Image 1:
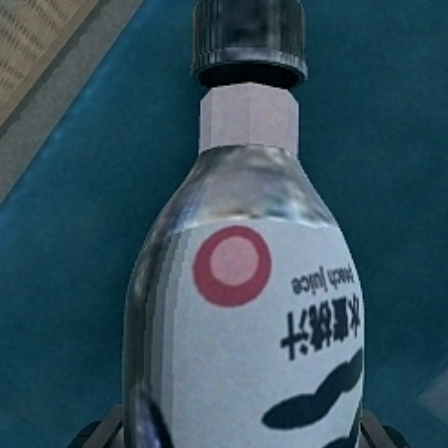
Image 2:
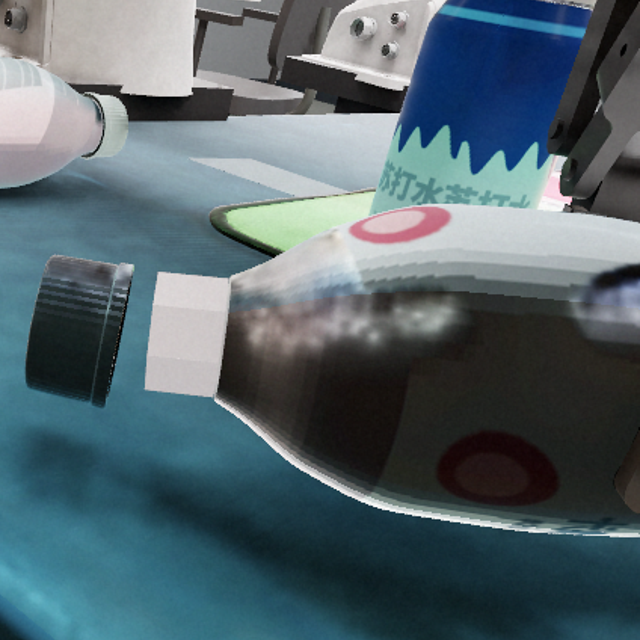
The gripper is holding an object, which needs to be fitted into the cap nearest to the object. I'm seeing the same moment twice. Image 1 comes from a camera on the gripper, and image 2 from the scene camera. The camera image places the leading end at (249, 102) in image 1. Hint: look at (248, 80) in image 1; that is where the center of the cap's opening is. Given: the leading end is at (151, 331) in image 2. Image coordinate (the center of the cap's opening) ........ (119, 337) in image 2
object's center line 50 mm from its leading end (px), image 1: (245, 277)
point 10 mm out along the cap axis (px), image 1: (248, 115)
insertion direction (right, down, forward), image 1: [0.01, -0.99, -0.12]
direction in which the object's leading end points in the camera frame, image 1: [0.02, -1.00, -0.03]
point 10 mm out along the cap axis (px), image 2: (162, 346)
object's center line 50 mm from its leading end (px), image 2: (377, 356)
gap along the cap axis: 7.0 mm
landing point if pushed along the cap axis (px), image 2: (121, 325)
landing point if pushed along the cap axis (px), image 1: (249, 76)

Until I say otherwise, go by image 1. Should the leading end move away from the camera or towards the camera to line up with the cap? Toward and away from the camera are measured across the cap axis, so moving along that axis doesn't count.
away

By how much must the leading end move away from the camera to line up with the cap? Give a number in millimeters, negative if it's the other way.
2.8

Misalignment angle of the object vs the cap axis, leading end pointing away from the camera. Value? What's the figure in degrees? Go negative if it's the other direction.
5.4

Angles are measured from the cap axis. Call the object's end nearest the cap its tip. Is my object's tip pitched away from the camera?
Yes.

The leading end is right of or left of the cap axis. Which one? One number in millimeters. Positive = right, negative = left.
0.3

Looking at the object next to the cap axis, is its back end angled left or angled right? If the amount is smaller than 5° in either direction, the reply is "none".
none

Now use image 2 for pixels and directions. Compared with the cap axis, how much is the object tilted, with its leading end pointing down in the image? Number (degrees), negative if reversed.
4.7
